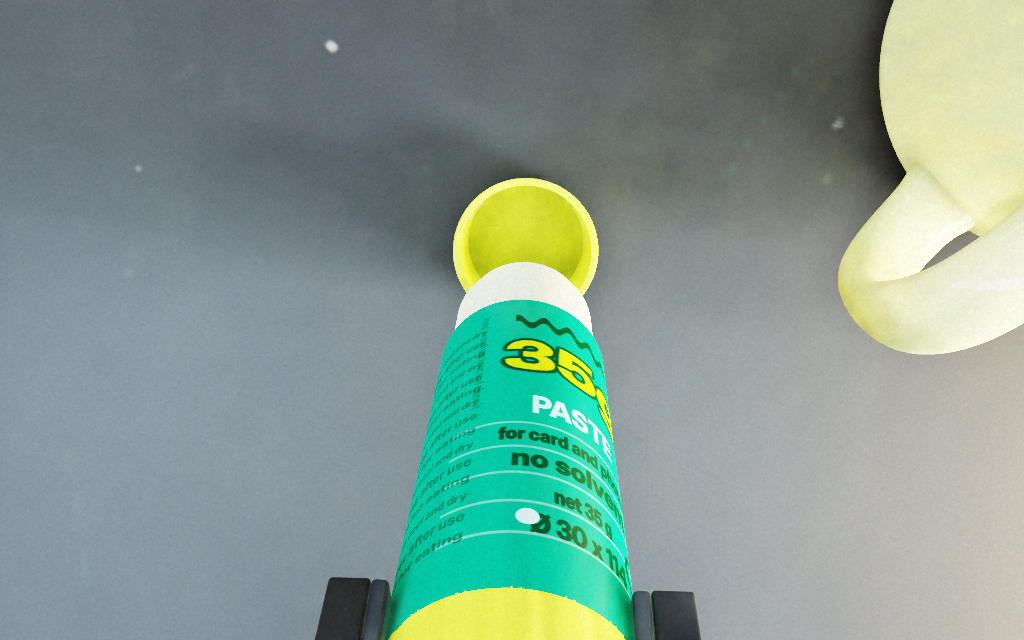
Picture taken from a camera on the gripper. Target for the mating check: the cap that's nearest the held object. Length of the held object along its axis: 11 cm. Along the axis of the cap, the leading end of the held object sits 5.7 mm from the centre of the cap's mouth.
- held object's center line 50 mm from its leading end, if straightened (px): (524, 369)

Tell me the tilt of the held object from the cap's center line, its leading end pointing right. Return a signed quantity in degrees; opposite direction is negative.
1.0

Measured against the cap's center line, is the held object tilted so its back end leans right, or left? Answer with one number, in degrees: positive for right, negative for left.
-1.0
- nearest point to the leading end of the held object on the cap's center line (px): (525, 254)
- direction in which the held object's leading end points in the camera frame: [0.03, -0.44, 0.90]
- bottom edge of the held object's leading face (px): (524, 368)
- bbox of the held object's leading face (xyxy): [464, 260, 584, 368]

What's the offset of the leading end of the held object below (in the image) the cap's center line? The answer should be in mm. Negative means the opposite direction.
12.8
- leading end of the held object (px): (524, 316)
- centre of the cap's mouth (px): (525, 251)
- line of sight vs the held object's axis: 26.1°
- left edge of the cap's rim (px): (459, 251)

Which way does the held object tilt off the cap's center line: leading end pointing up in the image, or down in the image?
up
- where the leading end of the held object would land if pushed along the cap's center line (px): (524, 311)
